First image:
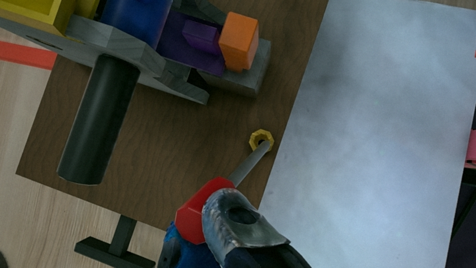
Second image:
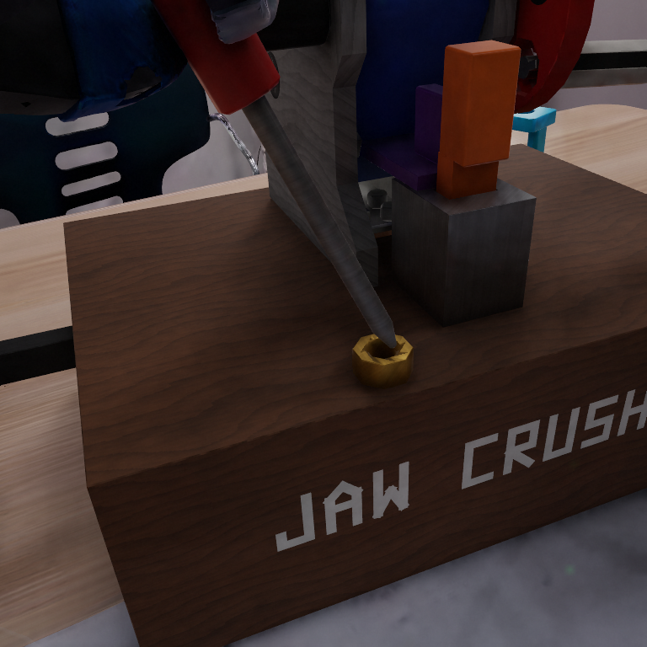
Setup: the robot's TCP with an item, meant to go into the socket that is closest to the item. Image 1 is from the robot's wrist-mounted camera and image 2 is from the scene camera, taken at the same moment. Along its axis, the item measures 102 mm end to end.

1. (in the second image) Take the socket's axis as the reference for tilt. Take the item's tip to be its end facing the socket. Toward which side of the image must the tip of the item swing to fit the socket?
Left

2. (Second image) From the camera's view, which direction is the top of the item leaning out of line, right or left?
Left

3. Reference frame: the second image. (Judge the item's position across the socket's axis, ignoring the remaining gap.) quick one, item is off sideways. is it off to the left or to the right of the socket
to the right

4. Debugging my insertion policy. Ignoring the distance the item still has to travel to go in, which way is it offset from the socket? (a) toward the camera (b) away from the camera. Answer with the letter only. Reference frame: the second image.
a

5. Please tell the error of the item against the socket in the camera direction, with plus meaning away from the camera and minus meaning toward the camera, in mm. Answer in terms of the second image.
-3.7 mm

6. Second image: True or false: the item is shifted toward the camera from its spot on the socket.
True
